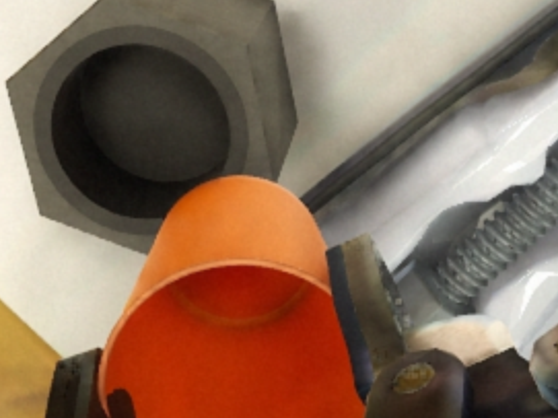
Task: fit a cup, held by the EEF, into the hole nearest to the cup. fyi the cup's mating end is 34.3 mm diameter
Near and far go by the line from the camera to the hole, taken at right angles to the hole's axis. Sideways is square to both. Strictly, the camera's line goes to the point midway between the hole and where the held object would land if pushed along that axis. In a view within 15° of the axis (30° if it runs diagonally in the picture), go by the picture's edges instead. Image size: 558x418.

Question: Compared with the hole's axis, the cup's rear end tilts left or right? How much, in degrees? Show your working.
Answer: Leading end at [239, 251]
50 mm back along its center line: [238, 386]
If it were straight, that would be at [187, 388]
The difference has a component of 43.5 px right
At about 6.9 px/mm, that's 43.5 / 6.9 = 6.3 mm
Its rear end leans asin(6.3 / 50) = 7° that way, so its leading end points left
So: 7 degrees right
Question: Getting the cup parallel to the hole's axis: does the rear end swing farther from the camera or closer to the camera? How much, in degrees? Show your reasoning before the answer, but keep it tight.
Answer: Leading end at [239, 251]
50 mm back along its center line: [238, 386]
If it were straight, that would be at [187, 388]
The difference has a component of 23.9 px closer to the camera
At about 6.04 px/mm, that's 23.9 / 6.04 = 4.0 mm
Its rear end leans asin(4.0 / 50) = 5° that way, so its leading end points farther from the camera
So: 5 degrees farther
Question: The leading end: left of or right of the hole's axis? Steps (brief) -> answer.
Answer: Leading end at [239, 251], hole at [139, 133]
Gap along the axis ≈ 23.7 mm
Pushed straight in, it lands at [257, 203]
Its miss has a component of 136.6 px right
Scale that way ≈ 5.02 px/mm
Offset = 136.6 / 5.02 = 27.2 mm
So: Right
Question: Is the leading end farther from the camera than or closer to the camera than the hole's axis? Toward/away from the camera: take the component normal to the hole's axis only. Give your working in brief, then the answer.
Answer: Leading end at [239, 251], hole at [139, 133]
Gap along the axis ≈ 23.7 mm
Pushed straight in, it lands at [257, 203]
Its miss has a component of 6.6 px farther from the camera
Scale that way ≈ 4.64 px/mm
Offset = 6.6 / 4.64 = 1.4 mm
So: Farther
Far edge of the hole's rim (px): [101, 207]
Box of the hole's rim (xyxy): [51, 44, 229, 218]
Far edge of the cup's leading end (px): [202, 317]
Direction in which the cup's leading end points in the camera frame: [-0.01, -0.32, 0.95]
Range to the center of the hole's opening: 24.9 cm
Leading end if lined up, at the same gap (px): [110, 174]
